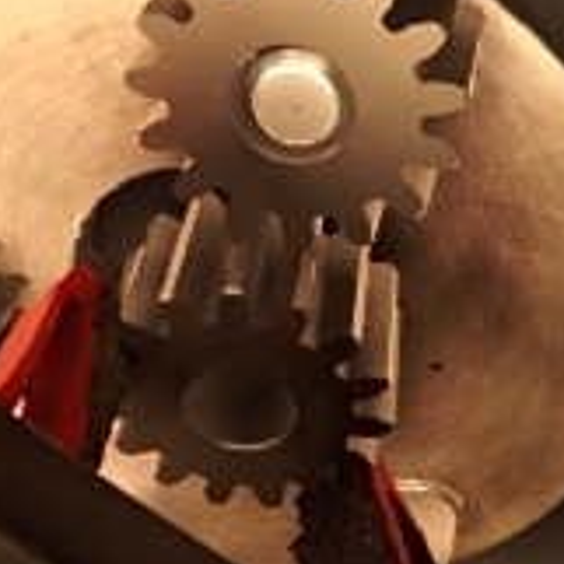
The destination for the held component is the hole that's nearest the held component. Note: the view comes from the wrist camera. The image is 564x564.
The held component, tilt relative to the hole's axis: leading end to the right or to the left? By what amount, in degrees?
Left, 7 degrees

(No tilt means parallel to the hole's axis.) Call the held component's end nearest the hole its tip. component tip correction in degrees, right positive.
7

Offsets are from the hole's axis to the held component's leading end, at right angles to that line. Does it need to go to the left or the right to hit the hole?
left

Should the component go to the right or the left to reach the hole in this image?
The left

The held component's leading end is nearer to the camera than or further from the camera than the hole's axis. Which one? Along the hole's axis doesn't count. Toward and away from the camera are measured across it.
Nearer
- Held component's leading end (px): [262, 296]
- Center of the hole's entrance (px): [219, 303]
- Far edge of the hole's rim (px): [174, 403]
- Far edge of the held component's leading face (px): [219, 386]
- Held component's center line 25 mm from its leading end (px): [238, 408]
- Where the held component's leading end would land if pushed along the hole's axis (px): [270, 278]
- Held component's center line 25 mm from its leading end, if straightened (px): [217, 400]
